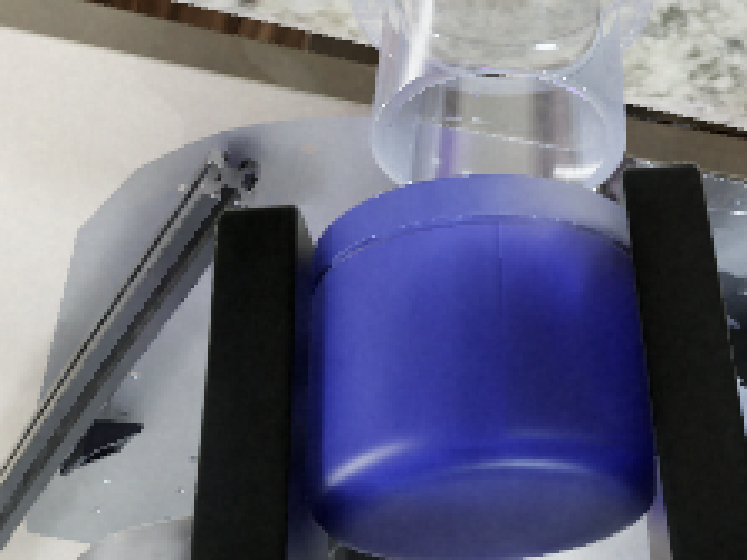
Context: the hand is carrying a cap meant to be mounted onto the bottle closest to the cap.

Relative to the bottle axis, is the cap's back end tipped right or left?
Right

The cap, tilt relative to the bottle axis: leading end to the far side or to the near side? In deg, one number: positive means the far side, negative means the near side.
-4.8

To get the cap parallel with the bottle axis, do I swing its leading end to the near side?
No

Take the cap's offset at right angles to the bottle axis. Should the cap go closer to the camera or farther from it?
Closer

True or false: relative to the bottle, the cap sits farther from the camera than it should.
True

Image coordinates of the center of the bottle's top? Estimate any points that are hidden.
(498, 143)

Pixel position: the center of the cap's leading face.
(479, 256)

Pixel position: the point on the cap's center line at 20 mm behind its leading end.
(487, 477)

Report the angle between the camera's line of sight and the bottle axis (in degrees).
53.8 degrees

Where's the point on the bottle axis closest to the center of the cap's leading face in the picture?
(496, 248)

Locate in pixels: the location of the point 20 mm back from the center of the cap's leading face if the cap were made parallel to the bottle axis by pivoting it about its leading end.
(472, 470)

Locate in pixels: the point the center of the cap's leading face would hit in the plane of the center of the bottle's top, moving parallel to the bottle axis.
(483, 151)
